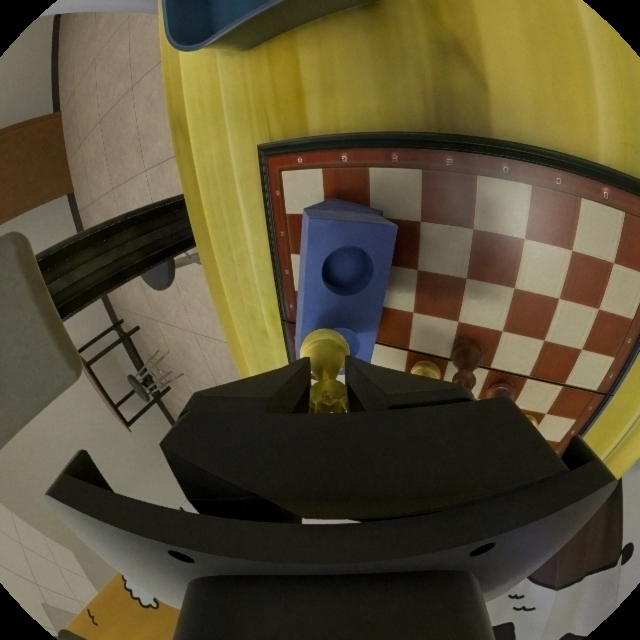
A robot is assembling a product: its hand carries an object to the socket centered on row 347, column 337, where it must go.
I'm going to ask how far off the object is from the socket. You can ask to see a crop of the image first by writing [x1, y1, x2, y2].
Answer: [230, 260, 420, 450]
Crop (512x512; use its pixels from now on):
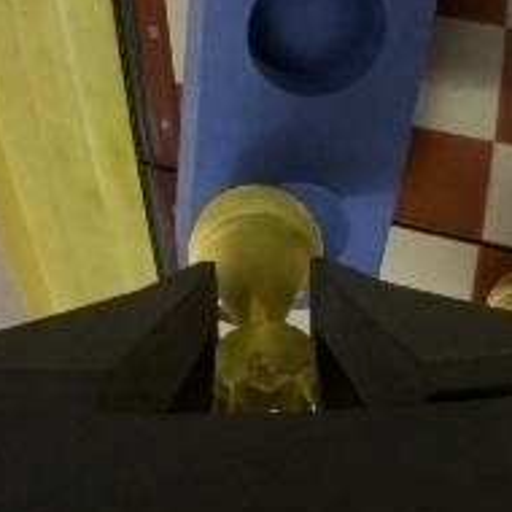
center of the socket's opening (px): (289, 236)
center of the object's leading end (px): (253, 231)
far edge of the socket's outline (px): (302, 282)
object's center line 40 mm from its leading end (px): (267, 388)
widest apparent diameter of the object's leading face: 120 px
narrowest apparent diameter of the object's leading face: 94 px
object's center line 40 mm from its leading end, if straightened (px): (292, 379)
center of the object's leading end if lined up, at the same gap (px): (305, 283)
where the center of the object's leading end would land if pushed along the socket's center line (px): (241, 186)
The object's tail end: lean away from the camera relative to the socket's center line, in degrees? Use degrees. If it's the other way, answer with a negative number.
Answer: +1
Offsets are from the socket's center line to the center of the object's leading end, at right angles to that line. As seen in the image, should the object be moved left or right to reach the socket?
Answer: Right
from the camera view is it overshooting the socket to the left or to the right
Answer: to the left
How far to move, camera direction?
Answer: 17 mm away from the camera.
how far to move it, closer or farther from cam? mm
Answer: farther, 17 mm
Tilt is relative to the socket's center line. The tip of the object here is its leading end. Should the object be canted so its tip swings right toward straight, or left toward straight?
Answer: Left
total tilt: 6°
